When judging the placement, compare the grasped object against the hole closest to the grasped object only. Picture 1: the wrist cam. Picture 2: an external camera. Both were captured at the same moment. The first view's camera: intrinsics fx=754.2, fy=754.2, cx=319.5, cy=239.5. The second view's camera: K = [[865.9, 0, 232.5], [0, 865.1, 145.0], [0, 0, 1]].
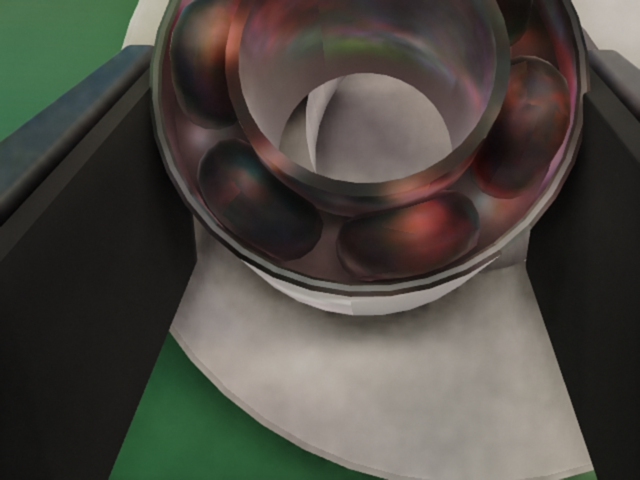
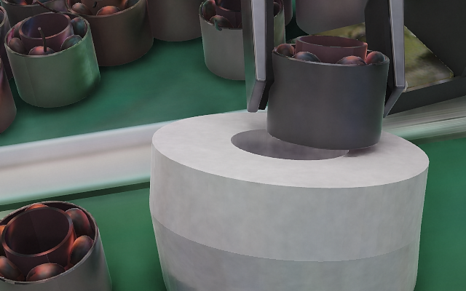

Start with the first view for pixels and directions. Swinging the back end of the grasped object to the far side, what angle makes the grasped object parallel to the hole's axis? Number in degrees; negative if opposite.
-1
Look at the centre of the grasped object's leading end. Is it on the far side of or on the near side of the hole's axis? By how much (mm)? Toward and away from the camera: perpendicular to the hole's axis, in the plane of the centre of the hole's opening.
Near side, 9.8 mm
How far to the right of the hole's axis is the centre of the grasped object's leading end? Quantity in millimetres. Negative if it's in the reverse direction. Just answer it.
-12.2
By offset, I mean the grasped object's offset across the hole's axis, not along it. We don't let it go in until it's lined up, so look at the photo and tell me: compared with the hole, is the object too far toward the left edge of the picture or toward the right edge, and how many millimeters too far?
Toward the left edge, 12.2 mm
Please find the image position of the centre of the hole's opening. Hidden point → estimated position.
(460, 118)
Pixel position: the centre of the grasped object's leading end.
(364, 158)
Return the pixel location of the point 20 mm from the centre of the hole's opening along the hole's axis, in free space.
(481, 69)
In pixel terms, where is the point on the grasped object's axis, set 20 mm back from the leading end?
(365, 114)
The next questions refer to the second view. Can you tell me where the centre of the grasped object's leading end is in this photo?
(322, 133)
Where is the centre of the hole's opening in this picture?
(289, 143)
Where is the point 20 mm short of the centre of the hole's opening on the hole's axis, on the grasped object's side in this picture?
(294, 93)
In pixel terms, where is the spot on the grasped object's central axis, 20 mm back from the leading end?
(327, 84)
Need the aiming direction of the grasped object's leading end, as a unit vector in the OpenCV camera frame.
[-0.06, 0.96, 0.28]
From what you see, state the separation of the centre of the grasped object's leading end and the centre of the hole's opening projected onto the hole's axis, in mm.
2.7 mm
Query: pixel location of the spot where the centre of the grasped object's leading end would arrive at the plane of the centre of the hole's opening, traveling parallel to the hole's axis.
(322, 140)
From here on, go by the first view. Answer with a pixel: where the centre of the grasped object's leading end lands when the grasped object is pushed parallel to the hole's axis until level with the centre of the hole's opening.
(364, 163)
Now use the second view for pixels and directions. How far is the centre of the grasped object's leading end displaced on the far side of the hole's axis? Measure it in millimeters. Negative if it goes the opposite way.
9.4
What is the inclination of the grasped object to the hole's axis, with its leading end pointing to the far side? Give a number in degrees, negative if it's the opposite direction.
1
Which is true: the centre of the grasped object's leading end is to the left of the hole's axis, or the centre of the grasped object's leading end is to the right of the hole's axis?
Right
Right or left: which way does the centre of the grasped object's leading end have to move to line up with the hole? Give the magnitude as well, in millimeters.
Left, 12.5 mm
